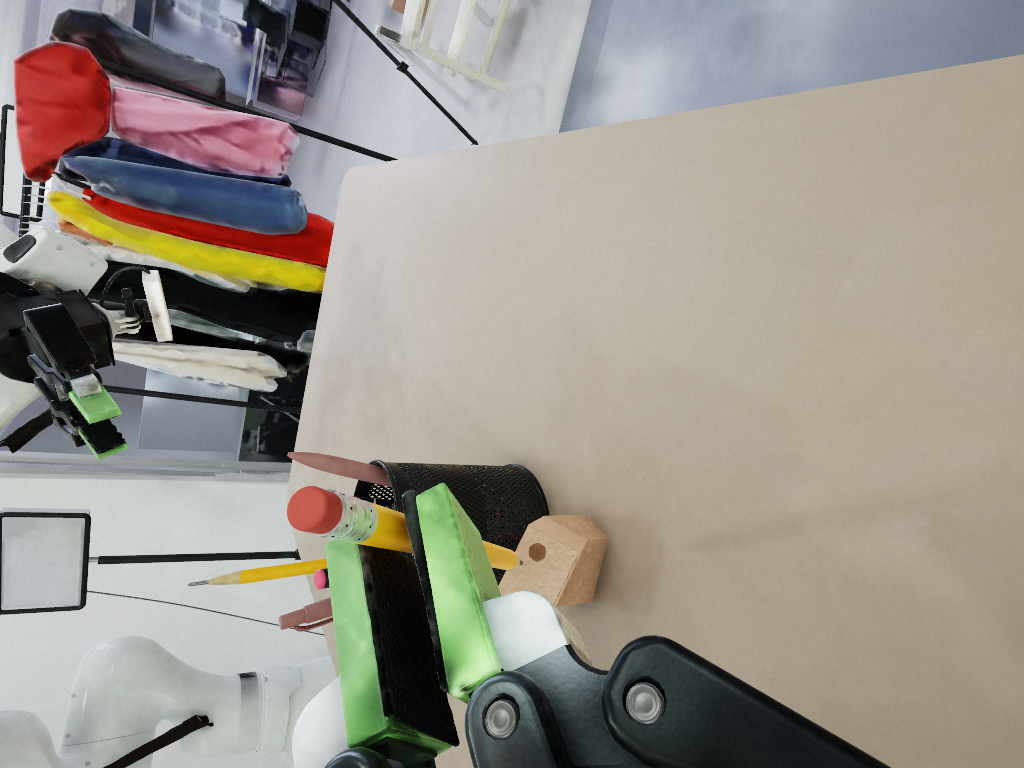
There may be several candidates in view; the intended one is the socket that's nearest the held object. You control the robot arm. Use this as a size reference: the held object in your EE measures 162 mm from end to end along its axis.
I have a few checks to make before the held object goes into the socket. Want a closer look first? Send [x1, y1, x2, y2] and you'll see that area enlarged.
[480, 510, 580, 610]
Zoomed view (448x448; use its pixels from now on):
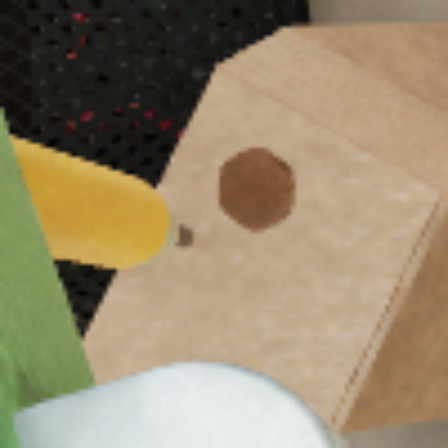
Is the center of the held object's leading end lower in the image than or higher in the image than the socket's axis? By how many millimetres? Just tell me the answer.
2 mm lower
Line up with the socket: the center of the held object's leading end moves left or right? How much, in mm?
3 mm right
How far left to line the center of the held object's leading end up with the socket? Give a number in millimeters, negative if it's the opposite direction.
-3
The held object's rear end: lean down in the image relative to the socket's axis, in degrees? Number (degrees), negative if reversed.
-12
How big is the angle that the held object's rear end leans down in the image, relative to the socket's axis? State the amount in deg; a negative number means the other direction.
-12
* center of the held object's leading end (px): (186, 237)
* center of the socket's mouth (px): (256, 189)
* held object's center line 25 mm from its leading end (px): (128, 222)
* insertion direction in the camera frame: [0.22, 0.14, 0.96]
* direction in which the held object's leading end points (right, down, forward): [0.21, 0.35, 0.91]
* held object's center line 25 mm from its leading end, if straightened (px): (124, 290)
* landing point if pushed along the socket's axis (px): (223, 205)
